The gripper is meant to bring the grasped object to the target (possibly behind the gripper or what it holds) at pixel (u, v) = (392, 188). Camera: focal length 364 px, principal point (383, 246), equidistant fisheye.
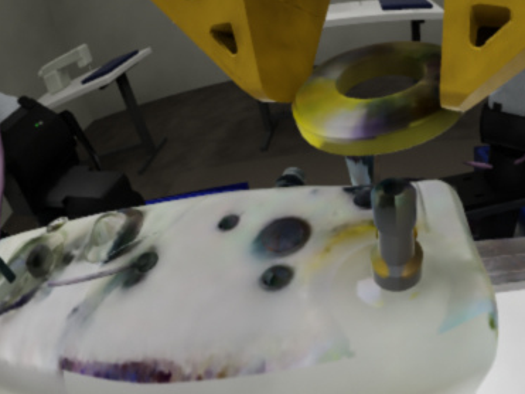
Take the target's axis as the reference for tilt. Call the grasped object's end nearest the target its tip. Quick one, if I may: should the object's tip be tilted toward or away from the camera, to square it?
Toward

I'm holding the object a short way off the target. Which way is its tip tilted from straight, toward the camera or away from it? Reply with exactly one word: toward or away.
away

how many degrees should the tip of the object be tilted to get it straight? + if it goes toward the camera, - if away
+10°

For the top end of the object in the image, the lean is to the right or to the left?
left

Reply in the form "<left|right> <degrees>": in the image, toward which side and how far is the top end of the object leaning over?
left 4
